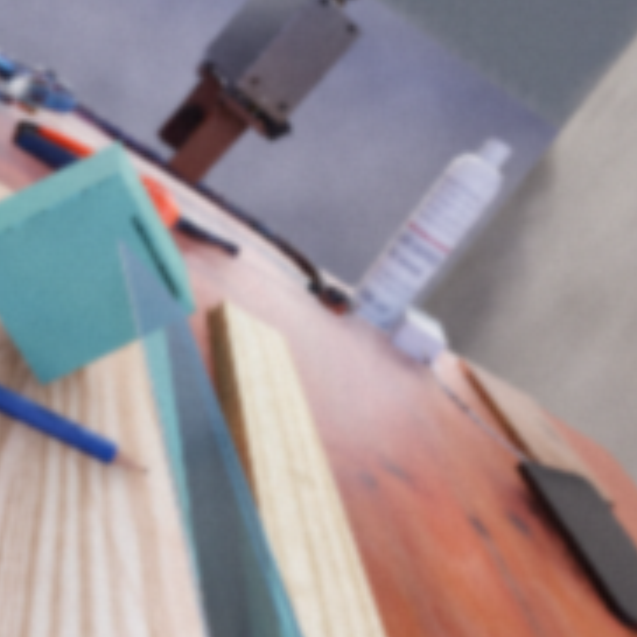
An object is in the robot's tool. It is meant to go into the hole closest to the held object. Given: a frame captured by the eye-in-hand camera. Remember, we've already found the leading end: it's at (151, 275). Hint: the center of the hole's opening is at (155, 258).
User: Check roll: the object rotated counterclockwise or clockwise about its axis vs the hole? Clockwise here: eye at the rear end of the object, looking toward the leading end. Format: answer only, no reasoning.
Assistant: Counterclockwise
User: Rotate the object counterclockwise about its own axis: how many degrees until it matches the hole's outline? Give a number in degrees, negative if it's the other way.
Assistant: -12
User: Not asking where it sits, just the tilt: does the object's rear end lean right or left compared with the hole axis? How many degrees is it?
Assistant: Right, 4 deg
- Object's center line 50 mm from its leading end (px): (172, 346)
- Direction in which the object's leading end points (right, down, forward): [-0.16, -0.34, 0.93]
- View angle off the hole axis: 22 deg
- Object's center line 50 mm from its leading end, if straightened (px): (159, 348)
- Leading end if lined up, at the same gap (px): (158, 275)
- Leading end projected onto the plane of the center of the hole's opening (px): (149, 258)
